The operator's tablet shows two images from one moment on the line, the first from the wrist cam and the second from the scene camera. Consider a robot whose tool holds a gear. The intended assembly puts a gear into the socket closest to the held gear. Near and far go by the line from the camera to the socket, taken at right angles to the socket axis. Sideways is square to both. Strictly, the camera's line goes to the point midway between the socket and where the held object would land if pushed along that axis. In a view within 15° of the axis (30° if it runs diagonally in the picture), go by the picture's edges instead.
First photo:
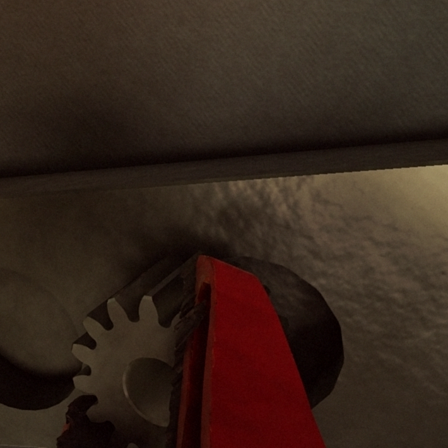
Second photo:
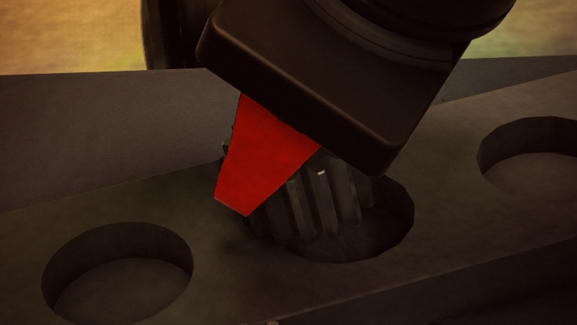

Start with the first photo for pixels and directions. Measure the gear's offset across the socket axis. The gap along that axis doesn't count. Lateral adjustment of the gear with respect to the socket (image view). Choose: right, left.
Right
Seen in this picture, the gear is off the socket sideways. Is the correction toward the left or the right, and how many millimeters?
Toward the right, 9.7 mm
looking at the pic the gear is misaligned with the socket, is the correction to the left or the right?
to the right
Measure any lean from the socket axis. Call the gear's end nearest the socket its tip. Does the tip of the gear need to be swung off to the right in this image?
No.
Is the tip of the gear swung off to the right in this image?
Yes.
